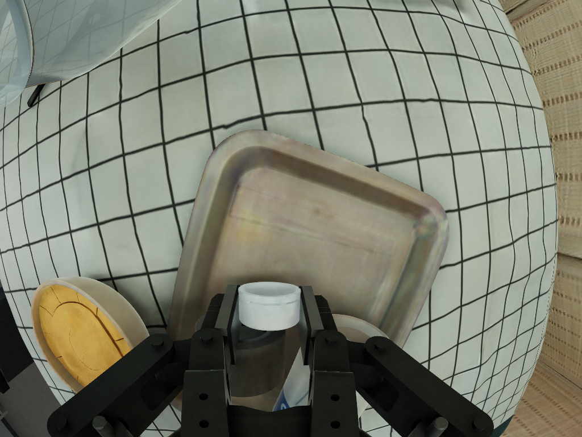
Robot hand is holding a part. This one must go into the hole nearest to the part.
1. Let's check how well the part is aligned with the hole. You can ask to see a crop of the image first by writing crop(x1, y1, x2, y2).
crop(210, 220, 390, 400)
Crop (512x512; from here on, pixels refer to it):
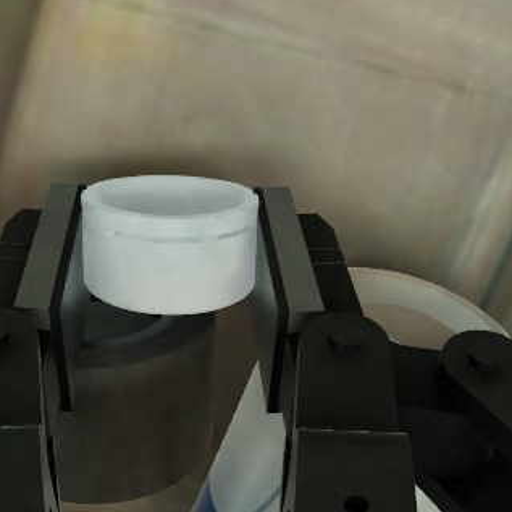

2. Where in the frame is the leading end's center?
(169, 283)

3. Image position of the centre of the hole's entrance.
(87, 297)

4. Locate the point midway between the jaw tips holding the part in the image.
(169, 247)

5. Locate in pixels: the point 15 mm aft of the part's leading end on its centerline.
(169, 203)

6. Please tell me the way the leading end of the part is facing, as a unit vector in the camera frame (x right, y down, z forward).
[-0.03, 1.00, -0.03]

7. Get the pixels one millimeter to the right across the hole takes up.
5.2

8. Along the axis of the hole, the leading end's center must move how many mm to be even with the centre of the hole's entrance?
7 mm

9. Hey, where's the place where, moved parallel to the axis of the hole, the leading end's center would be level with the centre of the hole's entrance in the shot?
(169, 319)

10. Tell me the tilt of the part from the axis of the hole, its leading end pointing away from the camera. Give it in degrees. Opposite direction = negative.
-7

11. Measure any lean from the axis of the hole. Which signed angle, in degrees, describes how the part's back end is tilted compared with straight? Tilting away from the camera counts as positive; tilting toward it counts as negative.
+7°

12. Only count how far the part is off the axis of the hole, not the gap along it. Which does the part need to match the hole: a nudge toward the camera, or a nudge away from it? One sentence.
It needs a nudge away from the camera.

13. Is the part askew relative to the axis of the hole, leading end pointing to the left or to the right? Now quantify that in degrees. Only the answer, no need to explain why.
0 degrees
